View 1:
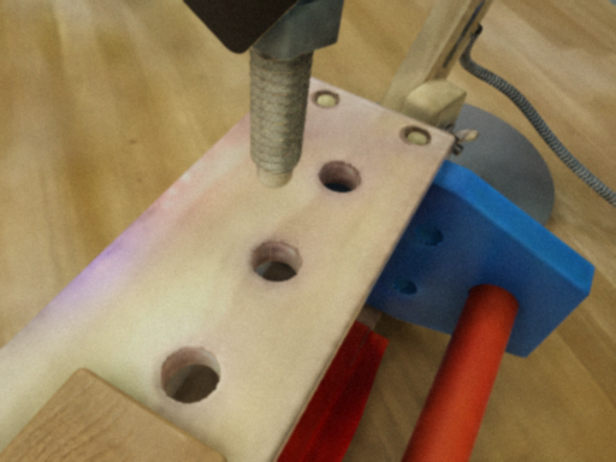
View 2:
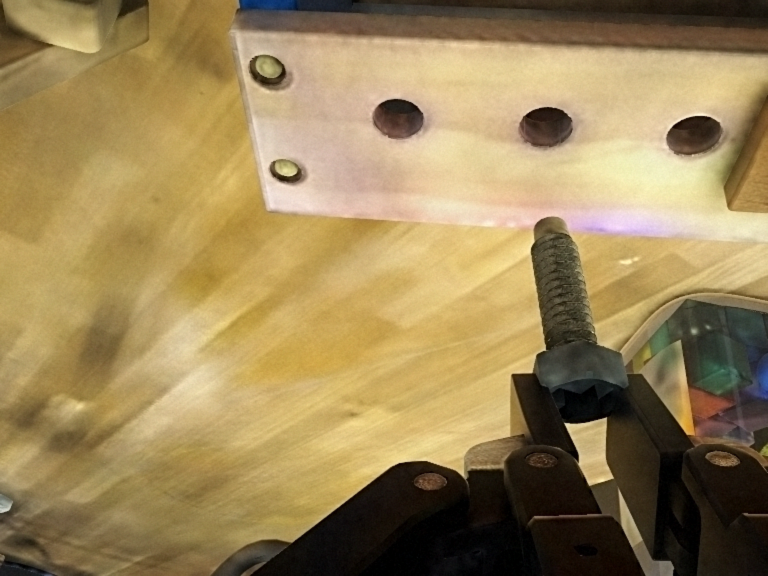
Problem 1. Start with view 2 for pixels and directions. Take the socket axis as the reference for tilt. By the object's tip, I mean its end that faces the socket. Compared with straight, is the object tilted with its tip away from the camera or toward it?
It's tilted with its tip away from the camera.

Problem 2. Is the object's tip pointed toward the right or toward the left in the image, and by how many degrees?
Toward the left, 6°

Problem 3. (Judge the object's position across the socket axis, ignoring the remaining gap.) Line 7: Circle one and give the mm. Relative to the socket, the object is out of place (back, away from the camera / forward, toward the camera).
Back, away from the camera, 2.1 mm
